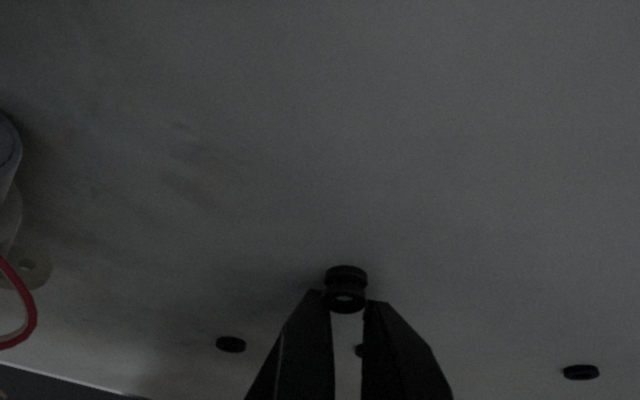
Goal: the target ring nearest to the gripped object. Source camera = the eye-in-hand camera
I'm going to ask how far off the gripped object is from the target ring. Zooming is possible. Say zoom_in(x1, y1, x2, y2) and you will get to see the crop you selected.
zoom_in(290, 250, 390, 350)
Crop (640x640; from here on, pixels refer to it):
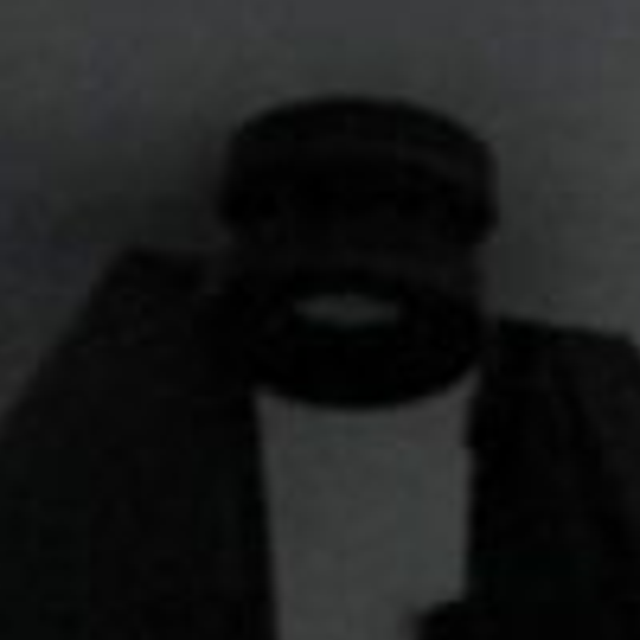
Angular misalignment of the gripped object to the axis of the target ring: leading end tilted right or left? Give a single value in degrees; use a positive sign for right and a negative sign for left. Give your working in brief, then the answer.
Leading end at [348, 284]
10 mm back along its center line: [340, 562]
If it were straight, that would be at [335, 578]
The difference has a component of 4.6 px right
At about 32.02 px/mm, that's 4.6 / 32.02 = 0.1 mm
Its tail end leans asin(0.1 / 10) = 1° that way, so its leading end points left
Answer: -1
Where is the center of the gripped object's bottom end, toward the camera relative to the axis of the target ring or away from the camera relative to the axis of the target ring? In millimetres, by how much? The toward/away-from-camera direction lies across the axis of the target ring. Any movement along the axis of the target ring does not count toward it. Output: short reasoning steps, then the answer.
Leading end at [348, 284], target ring at [356, 217]
Gap along the axis ≈ 1.7 mm
Pushed straight on, it lands at [350, 237]
Its miss has a component of 21.1 px away from the camera
Scale that way ≈ 13.47 px/mm
Offset = 21.1 / 13.47 = 1.6 mm
Answer: 1.6 mm away
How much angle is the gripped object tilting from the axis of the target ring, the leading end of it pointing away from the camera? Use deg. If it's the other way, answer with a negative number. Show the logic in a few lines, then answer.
If it were straight, the gripped object would be seen about 65° from end-on
It's seen about 58° from end-on
Its tail end leans 65 - 58 = 7° toward the camera, so its leading end points away from the camera
Answer: 7
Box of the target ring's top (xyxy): [217, 149, 498, 279]
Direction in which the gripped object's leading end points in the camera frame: [0.06, -0.71, 0.71]
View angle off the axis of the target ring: 63 degrees
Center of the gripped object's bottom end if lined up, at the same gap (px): [354, 264]
